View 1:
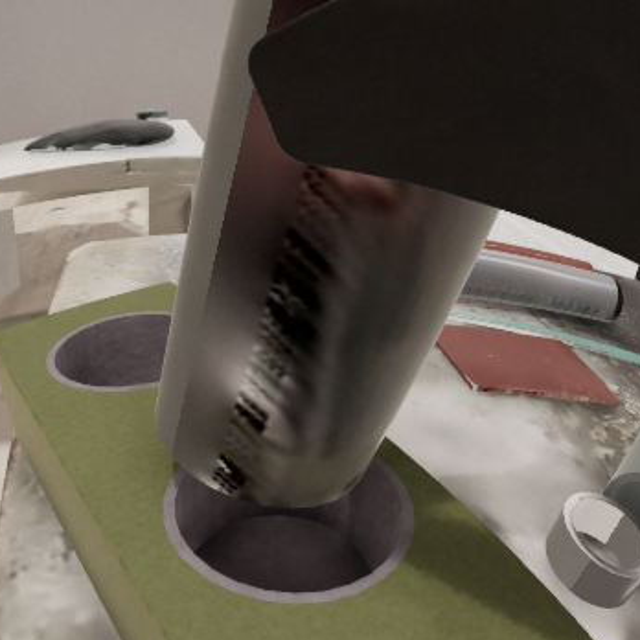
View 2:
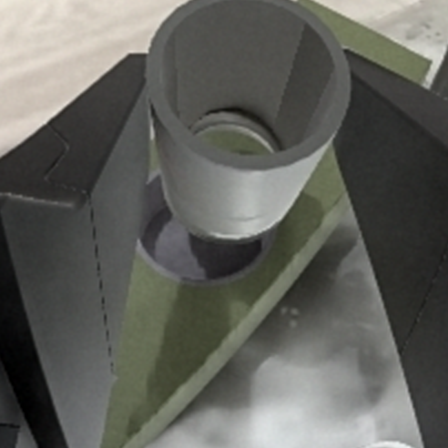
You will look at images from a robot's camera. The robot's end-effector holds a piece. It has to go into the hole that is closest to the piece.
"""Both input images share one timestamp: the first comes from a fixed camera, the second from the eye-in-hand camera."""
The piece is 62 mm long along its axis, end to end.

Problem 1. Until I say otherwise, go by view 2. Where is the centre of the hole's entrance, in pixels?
(202, 218)

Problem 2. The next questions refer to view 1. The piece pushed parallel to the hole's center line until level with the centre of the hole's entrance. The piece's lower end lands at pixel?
(262, 465)

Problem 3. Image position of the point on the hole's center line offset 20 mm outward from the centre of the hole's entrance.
(303, 389)

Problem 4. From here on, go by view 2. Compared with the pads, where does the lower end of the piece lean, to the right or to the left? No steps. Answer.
right

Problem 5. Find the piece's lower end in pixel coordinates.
(227, 181)

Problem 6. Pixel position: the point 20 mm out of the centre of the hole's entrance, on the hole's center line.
(202, 180)

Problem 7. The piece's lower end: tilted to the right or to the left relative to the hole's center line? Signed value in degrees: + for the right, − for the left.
-1

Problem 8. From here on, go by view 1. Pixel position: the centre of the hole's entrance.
(291, 501)

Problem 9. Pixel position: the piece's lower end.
(264, 427)

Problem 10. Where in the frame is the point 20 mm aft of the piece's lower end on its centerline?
(303, 317)

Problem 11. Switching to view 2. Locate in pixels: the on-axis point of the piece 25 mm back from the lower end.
(234, 149)

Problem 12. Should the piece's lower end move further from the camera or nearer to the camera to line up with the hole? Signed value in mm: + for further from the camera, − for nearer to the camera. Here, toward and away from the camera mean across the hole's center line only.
-7.0

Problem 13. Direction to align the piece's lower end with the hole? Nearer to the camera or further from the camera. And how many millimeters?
7.0 mm nearer

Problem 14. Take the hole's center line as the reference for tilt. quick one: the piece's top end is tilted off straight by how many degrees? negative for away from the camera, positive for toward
+14°

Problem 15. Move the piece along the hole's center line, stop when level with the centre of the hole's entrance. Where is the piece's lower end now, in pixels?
(226, 196)

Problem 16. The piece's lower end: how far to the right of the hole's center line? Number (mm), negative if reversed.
+6.1

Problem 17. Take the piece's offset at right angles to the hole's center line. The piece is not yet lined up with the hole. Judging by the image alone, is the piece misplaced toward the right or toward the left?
Toward the right
